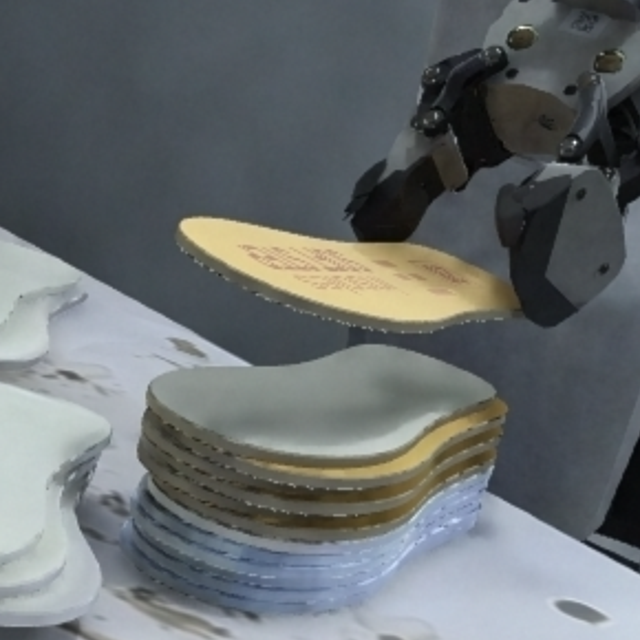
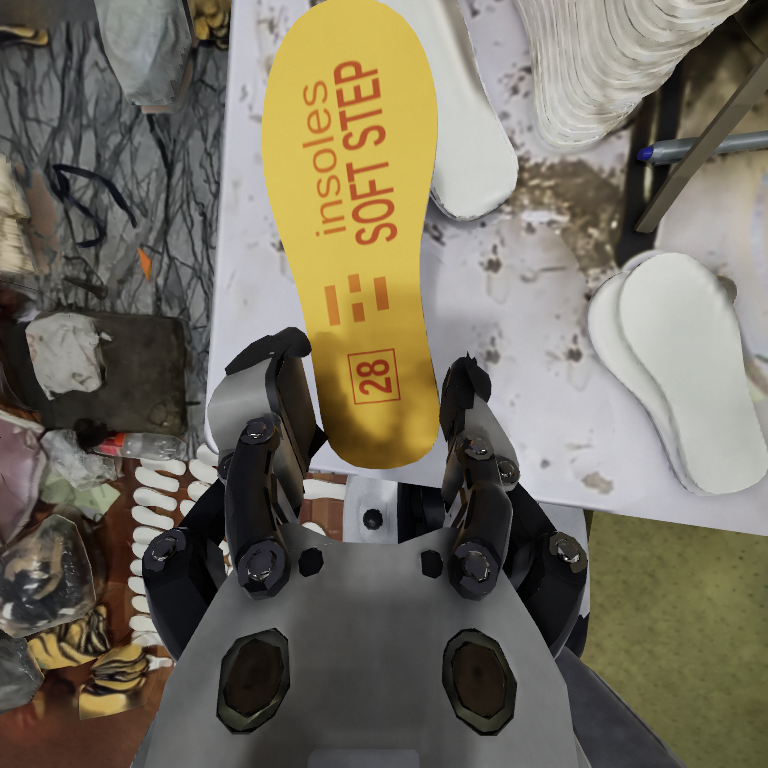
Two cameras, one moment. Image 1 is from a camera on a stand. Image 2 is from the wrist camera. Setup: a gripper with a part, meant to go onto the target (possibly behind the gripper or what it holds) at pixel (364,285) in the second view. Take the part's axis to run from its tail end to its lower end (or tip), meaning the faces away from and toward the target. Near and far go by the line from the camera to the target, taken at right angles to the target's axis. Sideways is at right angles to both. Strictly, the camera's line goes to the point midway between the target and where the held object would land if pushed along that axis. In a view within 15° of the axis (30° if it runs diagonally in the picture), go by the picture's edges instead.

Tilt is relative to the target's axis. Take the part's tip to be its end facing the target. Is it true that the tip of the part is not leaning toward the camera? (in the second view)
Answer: Yes
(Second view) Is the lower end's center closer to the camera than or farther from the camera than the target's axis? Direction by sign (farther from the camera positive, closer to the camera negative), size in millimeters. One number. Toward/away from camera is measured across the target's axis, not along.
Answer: +0.3
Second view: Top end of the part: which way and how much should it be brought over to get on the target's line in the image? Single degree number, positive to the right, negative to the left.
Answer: 6°
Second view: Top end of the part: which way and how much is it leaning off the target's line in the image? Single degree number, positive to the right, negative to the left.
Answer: -6°
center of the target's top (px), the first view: (353, 396)
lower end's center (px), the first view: (383, 289)
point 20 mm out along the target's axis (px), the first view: (370, 342)
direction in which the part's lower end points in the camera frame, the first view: [-0.41, 0.89, 0.22]
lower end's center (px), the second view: (353, 260)
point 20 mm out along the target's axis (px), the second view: (358, 274)
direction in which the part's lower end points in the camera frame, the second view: [0.14, -0.14, 0.98]
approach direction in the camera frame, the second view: [0.07, -0.07, 0.99]
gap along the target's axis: 39.0 mm
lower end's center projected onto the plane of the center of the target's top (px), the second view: (365, 283)
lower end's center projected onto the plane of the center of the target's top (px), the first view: (350, 396)
